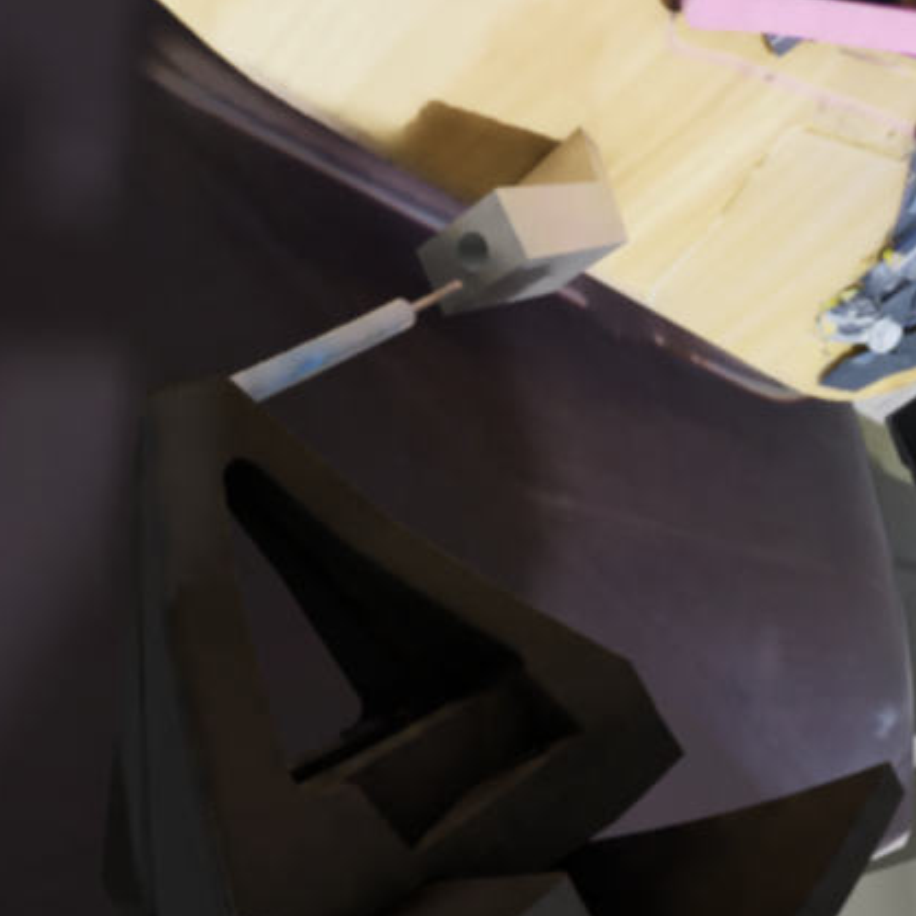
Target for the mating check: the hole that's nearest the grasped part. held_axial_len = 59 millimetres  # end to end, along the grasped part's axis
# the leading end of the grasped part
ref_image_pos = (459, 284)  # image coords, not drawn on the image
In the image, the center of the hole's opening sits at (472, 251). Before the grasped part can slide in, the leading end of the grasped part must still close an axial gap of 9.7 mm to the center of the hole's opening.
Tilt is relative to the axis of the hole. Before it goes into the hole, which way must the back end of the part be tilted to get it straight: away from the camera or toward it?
The back end must be tilted 7° toward the camera.
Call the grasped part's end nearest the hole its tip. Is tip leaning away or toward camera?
toward
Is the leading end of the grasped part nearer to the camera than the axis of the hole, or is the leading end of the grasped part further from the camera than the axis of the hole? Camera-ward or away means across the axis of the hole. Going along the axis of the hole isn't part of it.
Nearer
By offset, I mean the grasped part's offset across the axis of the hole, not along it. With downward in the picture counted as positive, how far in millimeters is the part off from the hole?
+6 mm
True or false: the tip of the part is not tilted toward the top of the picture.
False
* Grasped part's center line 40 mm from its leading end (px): (290, 367)
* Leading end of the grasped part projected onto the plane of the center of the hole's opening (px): (490, 278)
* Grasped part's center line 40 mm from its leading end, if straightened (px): (295, 310)
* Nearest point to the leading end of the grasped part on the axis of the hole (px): (440, 255)
